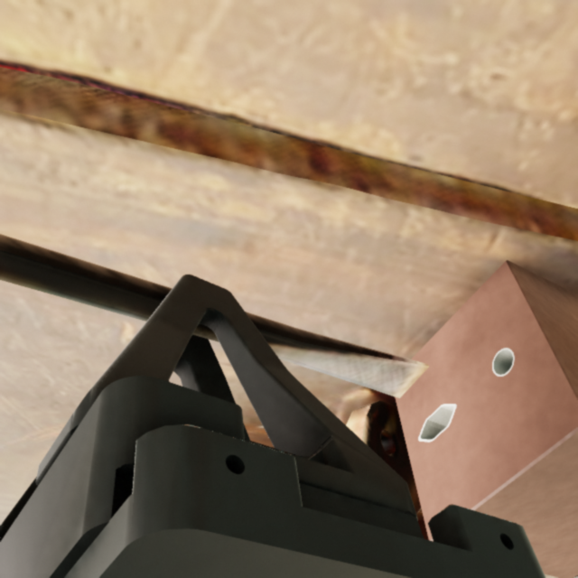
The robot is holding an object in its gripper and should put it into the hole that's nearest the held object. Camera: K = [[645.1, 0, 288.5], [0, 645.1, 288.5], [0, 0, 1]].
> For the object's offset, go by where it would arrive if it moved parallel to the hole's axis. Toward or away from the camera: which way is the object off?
Toward the camera

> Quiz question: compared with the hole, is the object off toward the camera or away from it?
Toward it

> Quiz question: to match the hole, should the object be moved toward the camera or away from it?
Away from it

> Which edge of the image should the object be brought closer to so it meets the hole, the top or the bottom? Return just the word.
bottom

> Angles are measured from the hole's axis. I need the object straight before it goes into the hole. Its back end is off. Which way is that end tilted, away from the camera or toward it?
Toward the camera.

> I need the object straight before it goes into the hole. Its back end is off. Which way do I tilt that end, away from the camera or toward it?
Away from the camera.

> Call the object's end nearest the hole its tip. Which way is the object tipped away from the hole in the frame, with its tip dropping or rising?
rising
